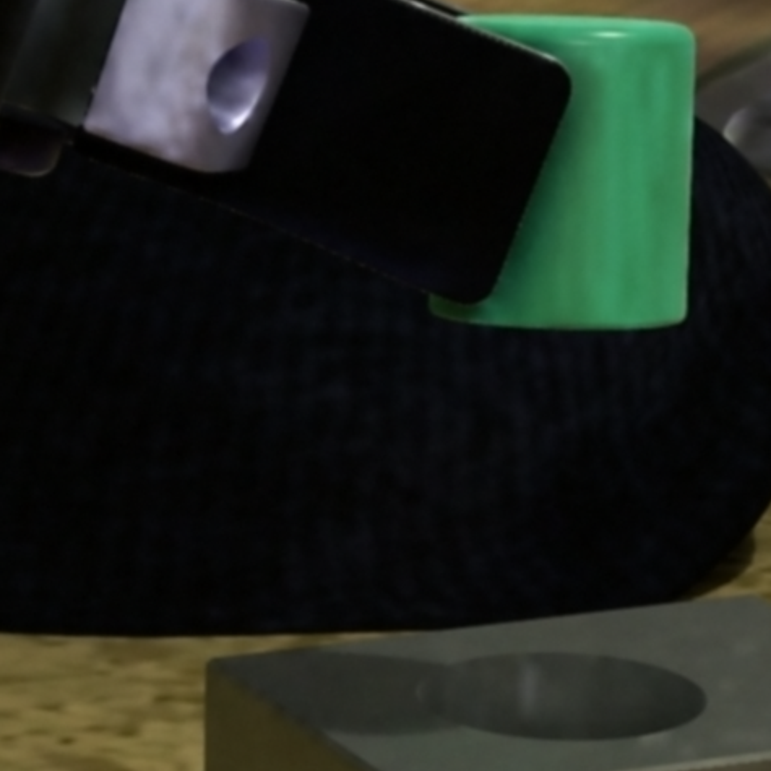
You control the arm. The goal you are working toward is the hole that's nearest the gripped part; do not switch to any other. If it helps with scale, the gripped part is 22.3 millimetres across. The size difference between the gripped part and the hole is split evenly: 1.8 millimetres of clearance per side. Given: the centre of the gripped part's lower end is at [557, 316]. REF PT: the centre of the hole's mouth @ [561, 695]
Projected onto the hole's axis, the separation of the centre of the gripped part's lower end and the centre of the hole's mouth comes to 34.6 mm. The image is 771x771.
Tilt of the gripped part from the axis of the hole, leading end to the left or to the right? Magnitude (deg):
0 deg

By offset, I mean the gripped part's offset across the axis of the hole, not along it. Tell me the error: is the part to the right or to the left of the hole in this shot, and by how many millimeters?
To the left, 1.6 millimeters

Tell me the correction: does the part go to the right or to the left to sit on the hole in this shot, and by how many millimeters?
To the right, 1.6 millimeters

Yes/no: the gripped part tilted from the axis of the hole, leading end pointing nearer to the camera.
yes

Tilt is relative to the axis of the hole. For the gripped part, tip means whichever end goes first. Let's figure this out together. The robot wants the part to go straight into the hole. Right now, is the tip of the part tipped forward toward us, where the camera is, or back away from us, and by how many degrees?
Forward toward us, 8 degrees.
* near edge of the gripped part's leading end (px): [556, 329]
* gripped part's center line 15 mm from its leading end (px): [563, 144]
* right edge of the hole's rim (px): [707, 700]
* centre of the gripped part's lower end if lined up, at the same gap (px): [575, 316]
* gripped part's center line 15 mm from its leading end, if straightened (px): [563, 147]
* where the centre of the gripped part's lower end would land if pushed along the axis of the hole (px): [543, 695]
